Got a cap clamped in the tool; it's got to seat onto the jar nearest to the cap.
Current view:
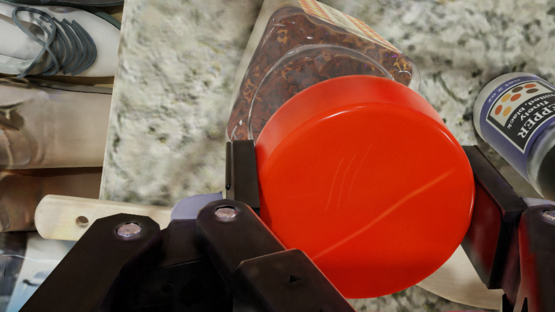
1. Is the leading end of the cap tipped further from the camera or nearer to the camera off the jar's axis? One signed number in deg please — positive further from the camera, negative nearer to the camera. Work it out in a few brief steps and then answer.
If it were straight, the cap would be seen about 23° from end-on
It's seen about 28° from end-on
Its rear end leans 28 - 23 = 5° further from the camera, so its leading end points nearer to the camera
Final answer: -5

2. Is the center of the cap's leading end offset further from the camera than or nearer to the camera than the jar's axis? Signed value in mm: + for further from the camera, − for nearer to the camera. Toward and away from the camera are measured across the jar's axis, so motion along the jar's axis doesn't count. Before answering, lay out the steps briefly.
Leading end at (350, 171), jar at (332, 143)
Gap along the axis ≈ 15.7 mm
Pushed straight on, it lands at (343, 152)
Its miss has a component of 12.2 px further from the camera
Scale that way ≈ 3.13 px/mm
Offset = 12.2 / 3.13 = 3.9 mm
Final answer: +3.9
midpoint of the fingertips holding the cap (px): (347, 170)
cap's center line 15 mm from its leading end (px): (359, 197)
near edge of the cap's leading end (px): (320, 79)
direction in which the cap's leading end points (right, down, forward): [-0.05, -0.42, 0.91]
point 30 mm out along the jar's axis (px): (345, 181)
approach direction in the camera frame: [-0.02, -0.34, 0.94]
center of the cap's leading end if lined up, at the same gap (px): (338, 161)
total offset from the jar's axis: 4.5 mm
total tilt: 5°
